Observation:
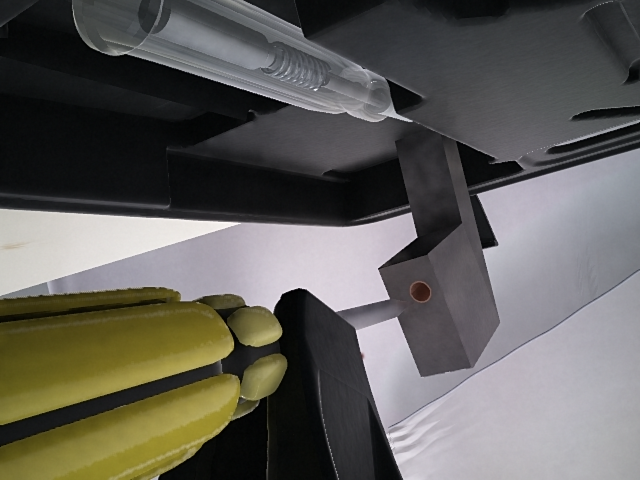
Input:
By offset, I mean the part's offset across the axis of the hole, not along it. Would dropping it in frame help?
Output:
No

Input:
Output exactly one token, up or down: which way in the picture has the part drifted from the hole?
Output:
down

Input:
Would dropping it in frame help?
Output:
No

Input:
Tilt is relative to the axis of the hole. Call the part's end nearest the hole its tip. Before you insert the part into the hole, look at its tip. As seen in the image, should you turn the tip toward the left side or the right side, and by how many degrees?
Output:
The right side, 3 degrees

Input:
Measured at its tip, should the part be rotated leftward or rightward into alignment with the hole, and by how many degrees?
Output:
Rightward, 3°

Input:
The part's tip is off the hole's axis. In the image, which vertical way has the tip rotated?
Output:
Down

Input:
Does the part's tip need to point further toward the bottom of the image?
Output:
No

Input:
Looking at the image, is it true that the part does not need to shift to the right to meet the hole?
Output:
No
